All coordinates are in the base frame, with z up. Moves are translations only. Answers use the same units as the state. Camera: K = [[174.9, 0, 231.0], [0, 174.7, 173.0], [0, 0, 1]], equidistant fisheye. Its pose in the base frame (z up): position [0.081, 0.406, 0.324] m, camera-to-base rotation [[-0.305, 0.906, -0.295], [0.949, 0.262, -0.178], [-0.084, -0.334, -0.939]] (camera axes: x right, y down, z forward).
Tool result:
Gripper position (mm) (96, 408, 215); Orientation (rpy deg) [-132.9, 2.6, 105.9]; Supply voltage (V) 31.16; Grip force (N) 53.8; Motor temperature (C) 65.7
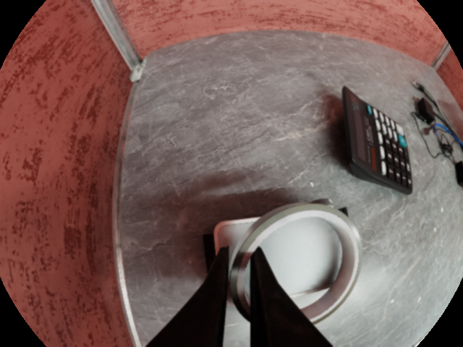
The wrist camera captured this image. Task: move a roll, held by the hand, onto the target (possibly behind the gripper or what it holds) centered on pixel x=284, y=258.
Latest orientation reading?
[-132.9, 2.6, 105.9]
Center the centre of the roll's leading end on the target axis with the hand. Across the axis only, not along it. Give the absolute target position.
(92, 401, 215)
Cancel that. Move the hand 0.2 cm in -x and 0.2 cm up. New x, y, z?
(94, 408, 217)
